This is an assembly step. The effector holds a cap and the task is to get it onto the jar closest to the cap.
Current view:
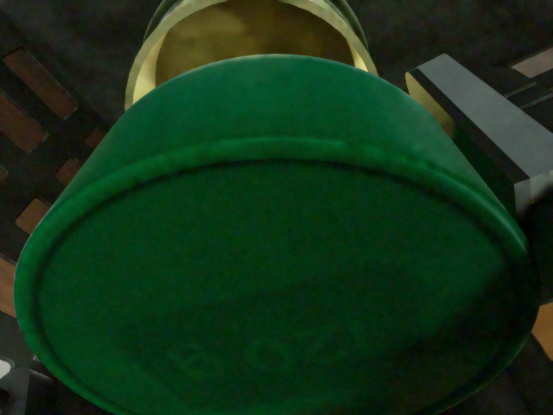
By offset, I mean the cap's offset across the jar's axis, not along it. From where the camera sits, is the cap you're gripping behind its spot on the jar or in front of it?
Behind
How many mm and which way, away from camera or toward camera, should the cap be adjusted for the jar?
7.2 mm toward the camera.
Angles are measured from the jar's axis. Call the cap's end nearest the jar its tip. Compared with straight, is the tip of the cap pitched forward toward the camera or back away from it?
The tip is pitched back away from the camera.
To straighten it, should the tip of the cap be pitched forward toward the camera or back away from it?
The tip should be pitched forward toward the camera.
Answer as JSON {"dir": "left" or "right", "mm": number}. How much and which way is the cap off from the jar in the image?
{"dir": "right", "mm": 3.7}
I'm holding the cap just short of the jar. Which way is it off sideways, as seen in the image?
Right.
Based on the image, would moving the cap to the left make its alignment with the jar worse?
No
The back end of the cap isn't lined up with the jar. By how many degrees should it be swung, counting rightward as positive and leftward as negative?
+1.9°
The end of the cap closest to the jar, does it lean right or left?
It leans right.
